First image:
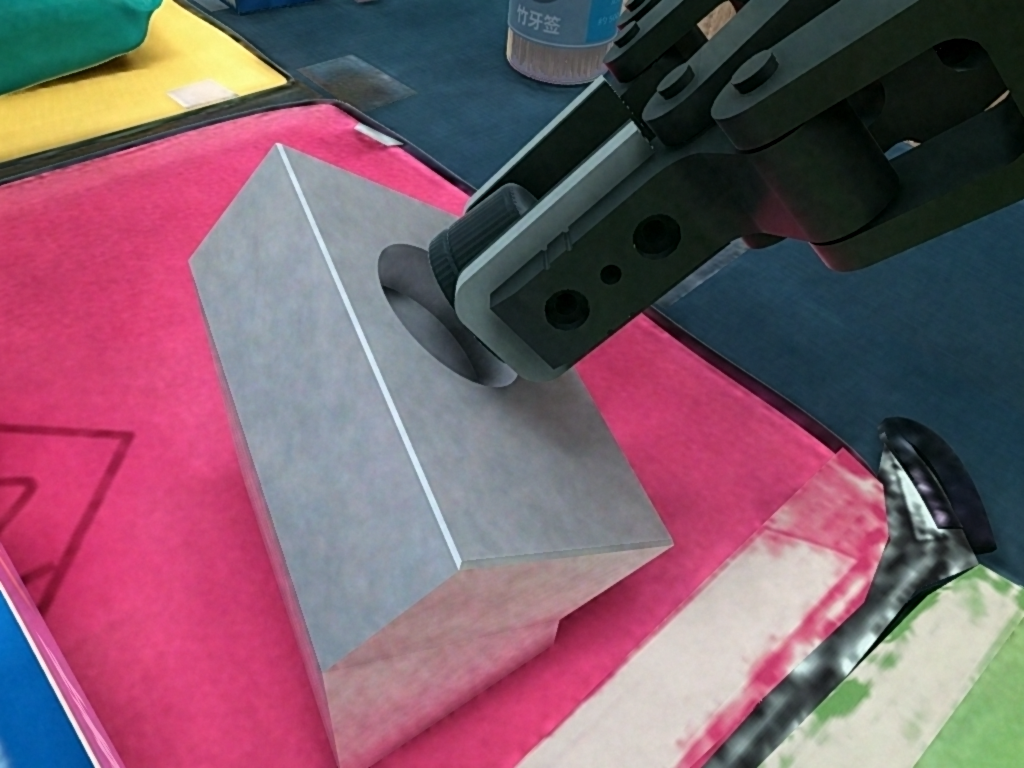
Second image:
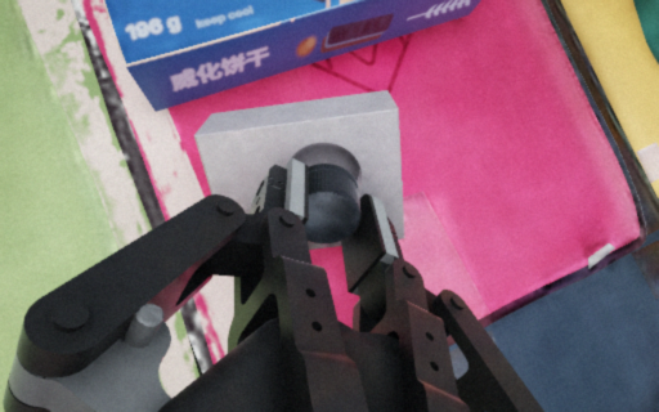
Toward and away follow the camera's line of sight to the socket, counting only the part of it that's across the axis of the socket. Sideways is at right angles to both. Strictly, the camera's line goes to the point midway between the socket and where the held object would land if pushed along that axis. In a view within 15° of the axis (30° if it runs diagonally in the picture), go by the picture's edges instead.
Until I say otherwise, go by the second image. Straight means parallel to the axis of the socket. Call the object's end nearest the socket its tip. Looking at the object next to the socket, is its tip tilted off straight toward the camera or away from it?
Its tip is tilted off toward the camera.

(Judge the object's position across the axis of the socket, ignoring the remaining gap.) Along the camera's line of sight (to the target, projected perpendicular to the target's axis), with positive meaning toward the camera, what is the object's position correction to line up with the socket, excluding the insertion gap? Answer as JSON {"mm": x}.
{"mm": 3.9}
